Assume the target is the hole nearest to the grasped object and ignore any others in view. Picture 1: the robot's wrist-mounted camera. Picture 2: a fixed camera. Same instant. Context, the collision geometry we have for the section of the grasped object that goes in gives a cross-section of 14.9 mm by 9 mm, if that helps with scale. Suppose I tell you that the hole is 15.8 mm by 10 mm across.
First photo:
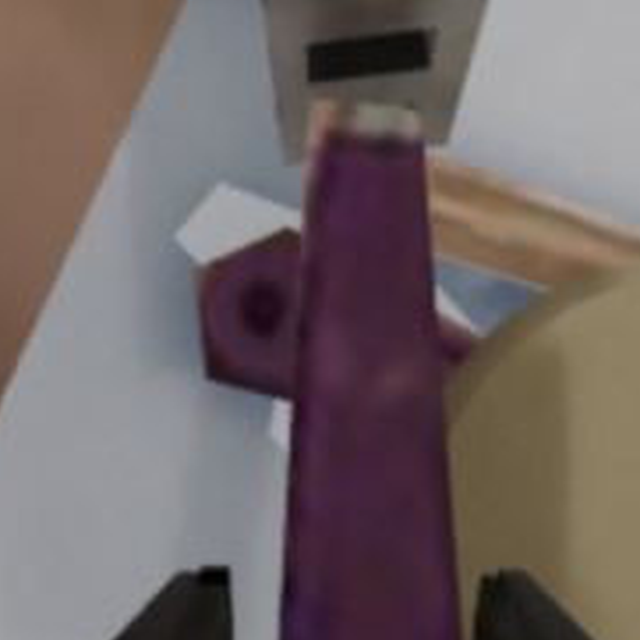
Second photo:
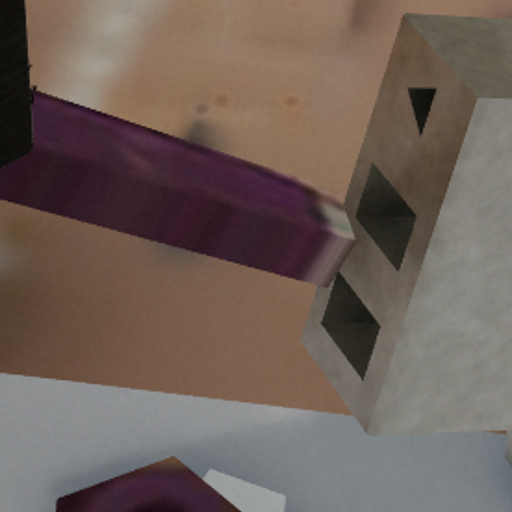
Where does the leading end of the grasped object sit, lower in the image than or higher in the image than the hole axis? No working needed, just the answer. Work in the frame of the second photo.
Lower
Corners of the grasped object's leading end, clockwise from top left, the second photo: (338, 190), (361, 243), (332, 289), (309, 236)
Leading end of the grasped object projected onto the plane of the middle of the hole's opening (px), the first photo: (355, 79)
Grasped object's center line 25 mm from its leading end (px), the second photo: (191, 196)
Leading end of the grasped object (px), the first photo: (361, 124)
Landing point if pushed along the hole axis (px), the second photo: (371, 239)
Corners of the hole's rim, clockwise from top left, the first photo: (305, 44), (438, 27), (430, 68), (307, 84)
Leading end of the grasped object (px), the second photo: (335, 239)
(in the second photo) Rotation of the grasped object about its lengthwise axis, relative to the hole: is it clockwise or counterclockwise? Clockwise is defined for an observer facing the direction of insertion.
Clockwise
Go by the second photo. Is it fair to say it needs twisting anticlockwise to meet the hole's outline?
Yes
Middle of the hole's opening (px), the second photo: (385, 216)
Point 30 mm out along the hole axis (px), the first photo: (404, 291)
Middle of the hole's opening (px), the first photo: (370, 56)
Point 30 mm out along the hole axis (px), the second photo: (207, 214)
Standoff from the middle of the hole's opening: 6.3 mm
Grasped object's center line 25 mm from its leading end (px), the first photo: (362, 300)
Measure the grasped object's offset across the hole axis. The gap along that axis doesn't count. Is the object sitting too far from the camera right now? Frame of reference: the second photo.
Yes
